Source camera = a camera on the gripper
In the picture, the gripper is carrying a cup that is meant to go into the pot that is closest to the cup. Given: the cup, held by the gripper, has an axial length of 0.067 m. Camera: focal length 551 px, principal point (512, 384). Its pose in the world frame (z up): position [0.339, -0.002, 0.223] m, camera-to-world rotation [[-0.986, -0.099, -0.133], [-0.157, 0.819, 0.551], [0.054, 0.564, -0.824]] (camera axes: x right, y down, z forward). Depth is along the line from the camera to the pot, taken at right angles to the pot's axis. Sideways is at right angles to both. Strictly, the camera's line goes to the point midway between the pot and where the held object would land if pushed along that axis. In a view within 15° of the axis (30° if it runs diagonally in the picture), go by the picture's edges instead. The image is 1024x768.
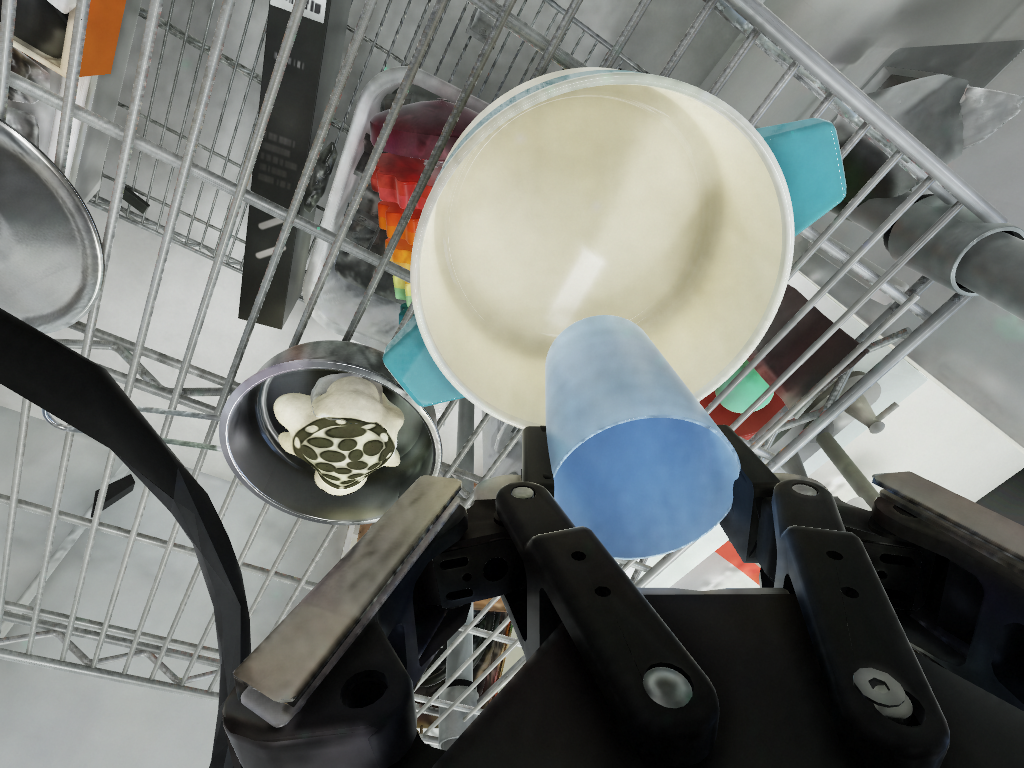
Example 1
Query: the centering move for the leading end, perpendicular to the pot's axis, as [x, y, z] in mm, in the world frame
[5.1, -26.3, 0.0]

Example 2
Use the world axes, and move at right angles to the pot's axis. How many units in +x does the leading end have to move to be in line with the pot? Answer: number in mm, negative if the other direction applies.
+5

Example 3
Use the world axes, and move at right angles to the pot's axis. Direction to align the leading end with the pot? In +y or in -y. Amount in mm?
26 mm -y

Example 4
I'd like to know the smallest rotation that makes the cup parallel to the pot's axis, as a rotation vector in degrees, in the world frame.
[-2, -1, 0]

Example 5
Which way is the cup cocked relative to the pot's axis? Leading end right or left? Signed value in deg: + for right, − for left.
0

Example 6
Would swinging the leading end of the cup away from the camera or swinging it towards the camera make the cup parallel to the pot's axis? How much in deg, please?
2 degrees towards

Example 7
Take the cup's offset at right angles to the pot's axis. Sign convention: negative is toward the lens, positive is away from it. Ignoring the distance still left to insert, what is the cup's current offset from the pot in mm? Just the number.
25

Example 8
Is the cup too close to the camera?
No.

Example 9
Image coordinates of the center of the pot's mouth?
(602, 291)

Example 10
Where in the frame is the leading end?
(598, 362)

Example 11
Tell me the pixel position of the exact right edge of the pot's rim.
(787, 215)

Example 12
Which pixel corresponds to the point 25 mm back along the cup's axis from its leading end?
(612, 402)

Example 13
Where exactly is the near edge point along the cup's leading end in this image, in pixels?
(580, 317)

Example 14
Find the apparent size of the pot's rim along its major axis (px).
383

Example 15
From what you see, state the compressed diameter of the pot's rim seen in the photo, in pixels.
334

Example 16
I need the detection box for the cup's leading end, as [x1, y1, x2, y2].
[545, 313, 652, 405]

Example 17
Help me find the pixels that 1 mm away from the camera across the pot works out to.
2.7

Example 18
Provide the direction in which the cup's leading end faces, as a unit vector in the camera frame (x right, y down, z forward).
[-0.04, -0.54, 0.84]

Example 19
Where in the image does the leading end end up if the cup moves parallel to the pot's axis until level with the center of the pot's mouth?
(597, 360)

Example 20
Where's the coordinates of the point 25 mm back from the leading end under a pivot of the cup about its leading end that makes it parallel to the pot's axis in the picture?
(613, 404)
